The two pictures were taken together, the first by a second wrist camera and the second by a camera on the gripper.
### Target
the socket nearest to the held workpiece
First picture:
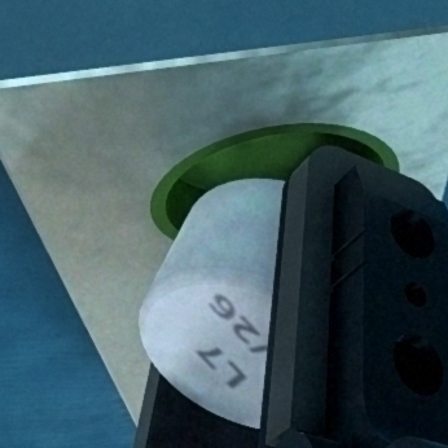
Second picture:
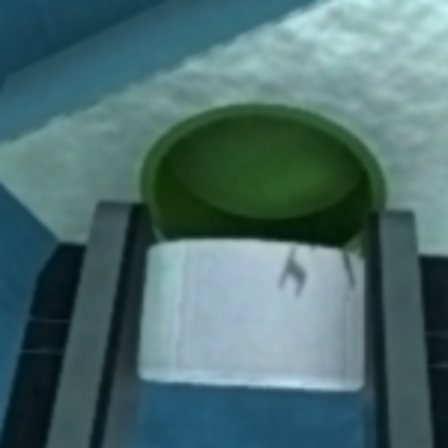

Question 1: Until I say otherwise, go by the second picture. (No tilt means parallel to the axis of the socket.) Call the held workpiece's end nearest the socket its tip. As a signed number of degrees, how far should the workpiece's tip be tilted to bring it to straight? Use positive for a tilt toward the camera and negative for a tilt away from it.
-31°
